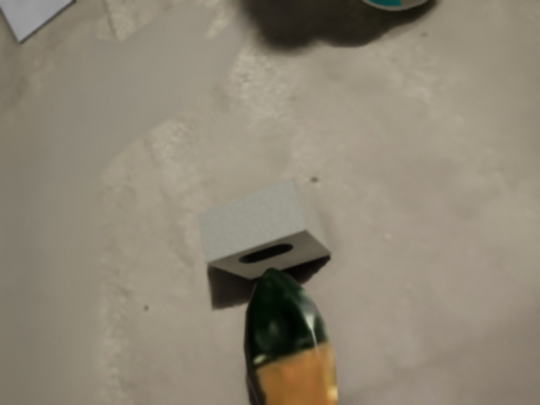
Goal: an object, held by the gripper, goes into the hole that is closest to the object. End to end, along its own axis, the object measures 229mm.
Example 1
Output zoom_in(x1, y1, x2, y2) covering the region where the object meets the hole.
zoom_in(110, 155, 360, 405)
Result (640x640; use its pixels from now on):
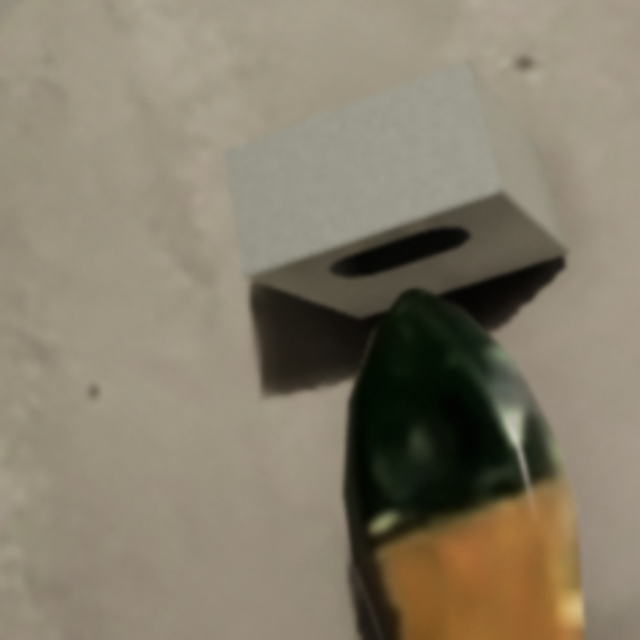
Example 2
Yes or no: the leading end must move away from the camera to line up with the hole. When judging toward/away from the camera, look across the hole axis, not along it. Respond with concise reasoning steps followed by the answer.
Leading end at [412, 291], hole at [399, 253]
Gap along the axis ≈ 6.6 mm
Pushed straight in, it lands at [404, 256]
Its miss has a component of 4.2 px away from the camera
Scale that way ≈ 1.65 px/mm
Offset = 4.2 / 1.65 = 2.5 mm
=> no
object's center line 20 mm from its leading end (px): [436, 407]
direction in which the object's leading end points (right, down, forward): [-0.20, -0.89, 0.42]
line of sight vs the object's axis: 75°
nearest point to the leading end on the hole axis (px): [407, 289]
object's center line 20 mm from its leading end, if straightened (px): [437, 407]
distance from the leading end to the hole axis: 2.7 mm
